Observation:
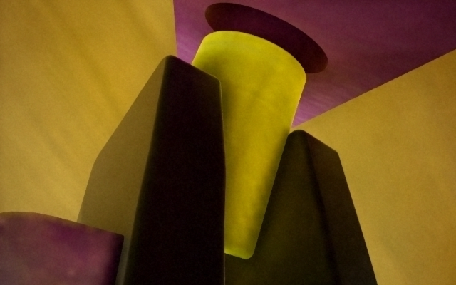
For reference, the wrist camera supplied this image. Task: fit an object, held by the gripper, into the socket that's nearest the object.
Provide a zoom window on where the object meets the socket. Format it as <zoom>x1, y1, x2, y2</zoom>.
<zoom>90, 0, 350, 260</zoom>
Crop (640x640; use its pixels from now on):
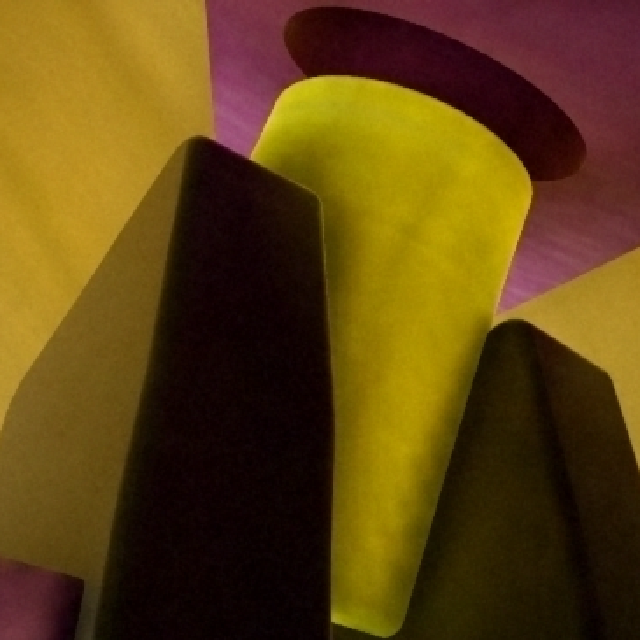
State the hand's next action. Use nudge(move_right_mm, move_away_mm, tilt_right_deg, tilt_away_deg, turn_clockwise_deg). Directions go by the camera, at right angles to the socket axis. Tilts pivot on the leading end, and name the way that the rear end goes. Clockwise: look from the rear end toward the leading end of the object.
nudge(0.3, -0.2, -3, 9, 0)
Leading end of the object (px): (402, 155)
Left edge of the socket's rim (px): (283, 32)
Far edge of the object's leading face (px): (381, 204)
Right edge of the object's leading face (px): (527, 207)
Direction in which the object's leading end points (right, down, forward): [0.35, -0.90, 0.26]
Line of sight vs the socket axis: 70°
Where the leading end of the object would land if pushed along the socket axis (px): (427, 100)
